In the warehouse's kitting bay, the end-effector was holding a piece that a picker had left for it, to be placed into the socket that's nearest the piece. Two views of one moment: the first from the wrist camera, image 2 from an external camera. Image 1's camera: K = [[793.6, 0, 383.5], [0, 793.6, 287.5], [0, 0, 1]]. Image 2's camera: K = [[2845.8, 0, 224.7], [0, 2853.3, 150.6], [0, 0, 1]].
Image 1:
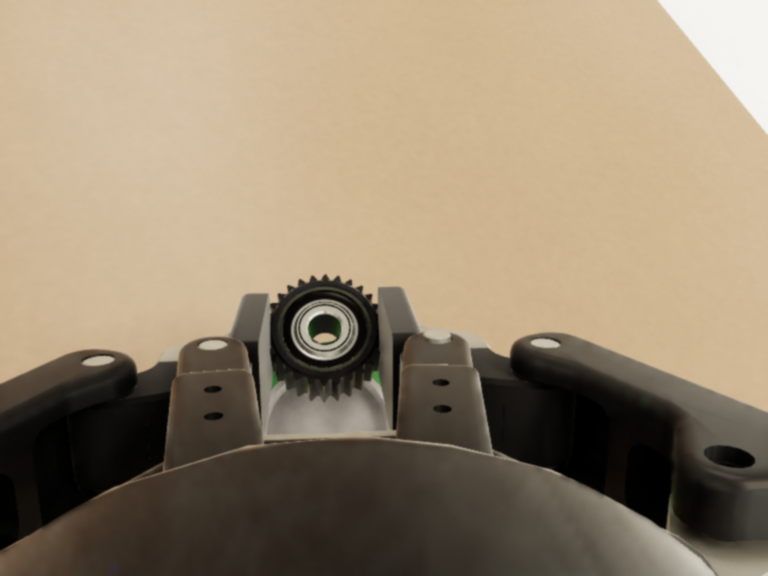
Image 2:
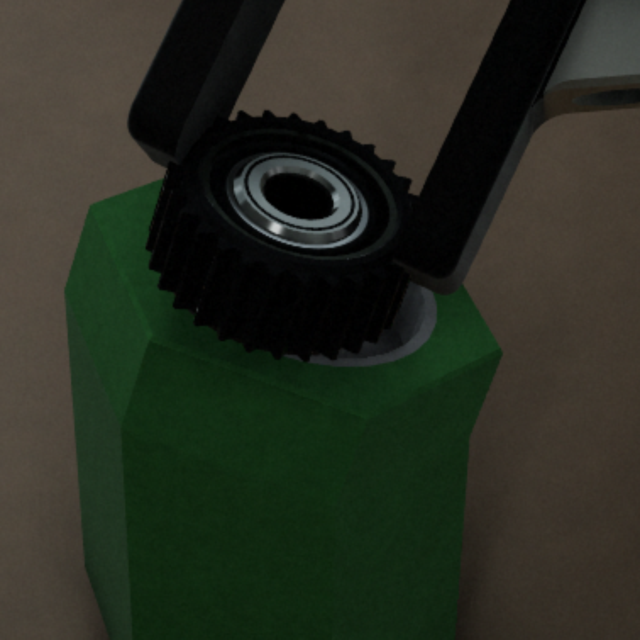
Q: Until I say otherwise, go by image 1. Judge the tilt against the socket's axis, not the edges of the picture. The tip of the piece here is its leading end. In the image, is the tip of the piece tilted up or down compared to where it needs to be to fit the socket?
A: down
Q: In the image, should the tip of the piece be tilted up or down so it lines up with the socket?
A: up
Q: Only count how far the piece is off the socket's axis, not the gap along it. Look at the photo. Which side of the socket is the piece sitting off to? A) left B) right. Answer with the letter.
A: A
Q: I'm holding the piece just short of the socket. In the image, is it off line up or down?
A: up
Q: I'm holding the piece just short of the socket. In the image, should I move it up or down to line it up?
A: down
